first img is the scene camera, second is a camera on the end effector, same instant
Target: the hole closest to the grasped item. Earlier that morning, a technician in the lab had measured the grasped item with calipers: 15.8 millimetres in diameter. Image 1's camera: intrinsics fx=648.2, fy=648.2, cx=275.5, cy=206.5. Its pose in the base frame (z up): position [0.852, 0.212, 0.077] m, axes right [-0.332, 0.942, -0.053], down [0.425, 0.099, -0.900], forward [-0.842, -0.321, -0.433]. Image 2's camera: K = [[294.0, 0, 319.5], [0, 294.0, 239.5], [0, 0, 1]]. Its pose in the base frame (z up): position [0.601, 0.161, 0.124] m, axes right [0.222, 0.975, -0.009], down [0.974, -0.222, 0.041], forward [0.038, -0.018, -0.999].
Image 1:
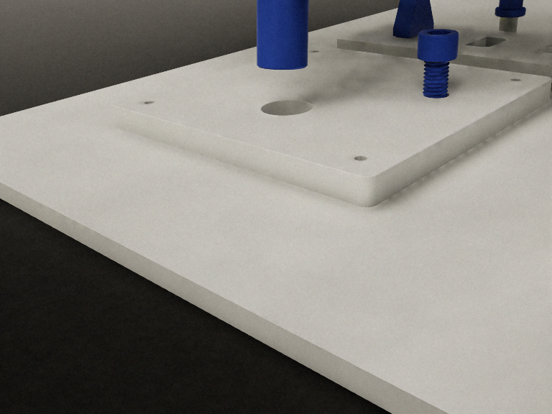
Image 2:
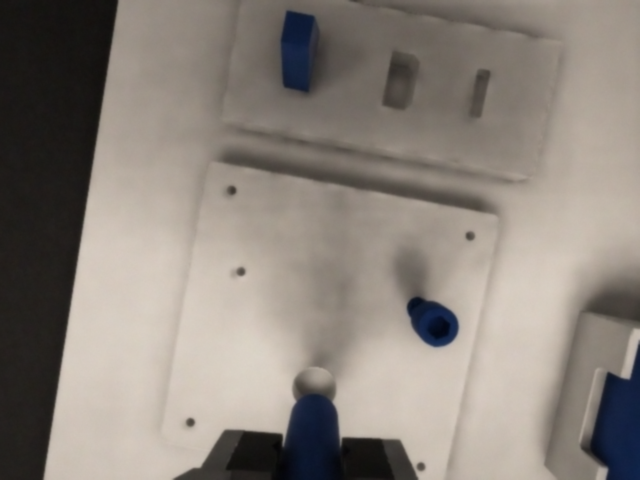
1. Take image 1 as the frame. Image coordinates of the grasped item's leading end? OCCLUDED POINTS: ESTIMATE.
x=282, y=66
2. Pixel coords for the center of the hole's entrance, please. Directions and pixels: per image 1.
x=286, y=107
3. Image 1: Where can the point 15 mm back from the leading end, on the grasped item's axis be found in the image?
x=282, y=16
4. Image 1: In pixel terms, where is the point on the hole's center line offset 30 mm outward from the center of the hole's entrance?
x=282, y=11
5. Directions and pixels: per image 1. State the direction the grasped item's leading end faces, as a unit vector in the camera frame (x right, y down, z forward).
[-0.01, 0.94, 0.34]
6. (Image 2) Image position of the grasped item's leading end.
x=314, y=417
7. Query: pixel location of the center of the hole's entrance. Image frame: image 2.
x=314, y=388
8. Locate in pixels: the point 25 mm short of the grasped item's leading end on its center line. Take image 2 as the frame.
x=310, y=470
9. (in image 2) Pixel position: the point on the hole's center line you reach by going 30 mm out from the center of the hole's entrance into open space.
x=311, y=447
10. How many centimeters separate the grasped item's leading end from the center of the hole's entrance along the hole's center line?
1.4 cm
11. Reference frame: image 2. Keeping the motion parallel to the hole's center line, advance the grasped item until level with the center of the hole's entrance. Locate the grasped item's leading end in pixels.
x=315, y=394
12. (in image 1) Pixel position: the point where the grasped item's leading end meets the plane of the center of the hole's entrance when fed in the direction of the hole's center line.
x=284, y=109
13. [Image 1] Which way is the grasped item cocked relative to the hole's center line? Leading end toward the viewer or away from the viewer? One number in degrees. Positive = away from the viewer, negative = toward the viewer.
-6
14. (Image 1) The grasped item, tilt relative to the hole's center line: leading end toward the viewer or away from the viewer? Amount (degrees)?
toward, 6 degrees
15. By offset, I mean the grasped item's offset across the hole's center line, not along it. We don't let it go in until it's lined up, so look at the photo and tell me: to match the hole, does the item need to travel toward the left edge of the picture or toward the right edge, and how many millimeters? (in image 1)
Toward the right edge, 1 mm
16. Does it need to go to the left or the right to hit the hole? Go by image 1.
right
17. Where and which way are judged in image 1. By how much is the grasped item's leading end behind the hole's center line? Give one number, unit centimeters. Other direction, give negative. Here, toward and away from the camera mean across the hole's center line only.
-0.2
